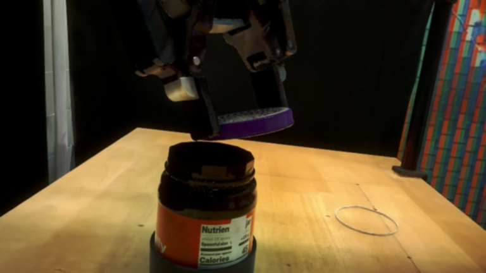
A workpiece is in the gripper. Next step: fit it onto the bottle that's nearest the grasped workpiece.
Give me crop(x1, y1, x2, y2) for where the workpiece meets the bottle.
crop(150, 30, 380, 260)
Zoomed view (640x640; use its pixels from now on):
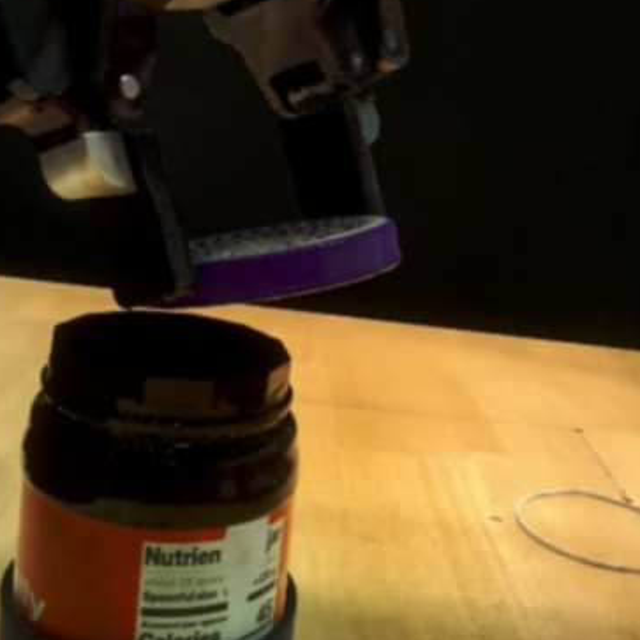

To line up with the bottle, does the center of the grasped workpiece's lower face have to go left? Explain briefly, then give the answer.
Leading end at [264, 278], bottle at [172, 341]
Gap along the axis ≈ 19.5 mm
Pushed straight on, it lands at [256, 354]
Its miss has a component of 85.1 px right
Scale that way ≈ 4.02 px/mm
Offset = 85.1 / 4.02 = 21.2 mm
So: Yes

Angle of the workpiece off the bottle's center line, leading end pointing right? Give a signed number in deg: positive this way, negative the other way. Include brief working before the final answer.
Leading end at [264, 278]
10 mm back along its center line: [258, 238]
If it were straight, that would be at [269, 238]
The difference has a component of 10.8 px left
At about 4.14 px/mm, that's 10.8 / 4.14 = 2.6 mm
Its rear end leans asin(2.6 / 10) = 15° that way, so its leading end points right
So: 15

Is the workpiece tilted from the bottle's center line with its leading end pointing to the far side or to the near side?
Near side
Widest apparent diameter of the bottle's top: 241 px
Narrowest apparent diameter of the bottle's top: 68 px
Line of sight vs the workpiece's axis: 82°
